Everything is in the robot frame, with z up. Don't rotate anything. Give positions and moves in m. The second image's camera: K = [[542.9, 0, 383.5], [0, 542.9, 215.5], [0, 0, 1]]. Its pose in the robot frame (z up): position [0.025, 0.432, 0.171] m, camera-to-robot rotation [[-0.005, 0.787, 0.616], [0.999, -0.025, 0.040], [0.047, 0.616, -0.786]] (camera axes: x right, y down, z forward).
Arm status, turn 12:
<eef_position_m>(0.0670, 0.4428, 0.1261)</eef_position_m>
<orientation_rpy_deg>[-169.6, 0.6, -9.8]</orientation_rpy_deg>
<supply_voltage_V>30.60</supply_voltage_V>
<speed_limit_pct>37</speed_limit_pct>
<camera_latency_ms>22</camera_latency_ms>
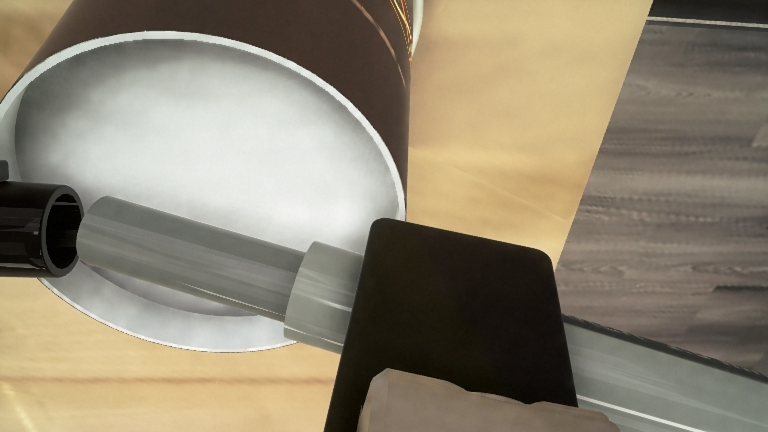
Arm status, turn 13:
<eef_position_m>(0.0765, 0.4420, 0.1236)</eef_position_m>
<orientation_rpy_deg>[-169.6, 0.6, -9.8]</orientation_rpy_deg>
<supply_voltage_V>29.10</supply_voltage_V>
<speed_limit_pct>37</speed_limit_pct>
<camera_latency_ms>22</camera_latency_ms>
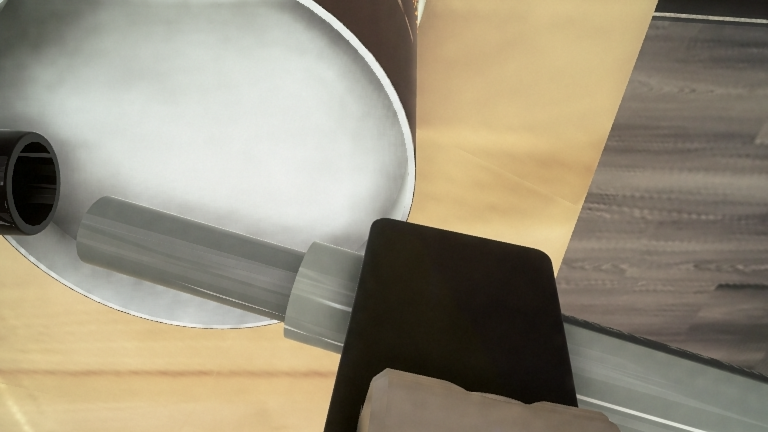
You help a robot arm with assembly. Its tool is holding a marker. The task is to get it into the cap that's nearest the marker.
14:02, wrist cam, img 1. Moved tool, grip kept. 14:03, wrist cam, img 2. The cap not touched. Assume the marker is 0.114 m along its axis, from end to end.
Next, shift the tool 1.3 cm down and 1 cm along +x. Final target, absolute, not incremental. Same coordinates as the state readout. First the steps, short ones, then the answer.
Now at (0.0765, 0.4420, 0.1236)
Move by (0.0100, 0.0000, -0.0130)
x: 0.0765 + 0.0100 = 0.0865
y: 0.4420 + 0.0000 = 0.4420
z: 0.1236 - 0.0130 = 0.1106
So: (0.0865, 0.4420, 0.1106)
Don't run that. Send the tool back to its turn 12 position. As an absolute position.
(0.0670, 0.4428, 0.1261)
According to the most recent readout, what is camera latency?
22 ms
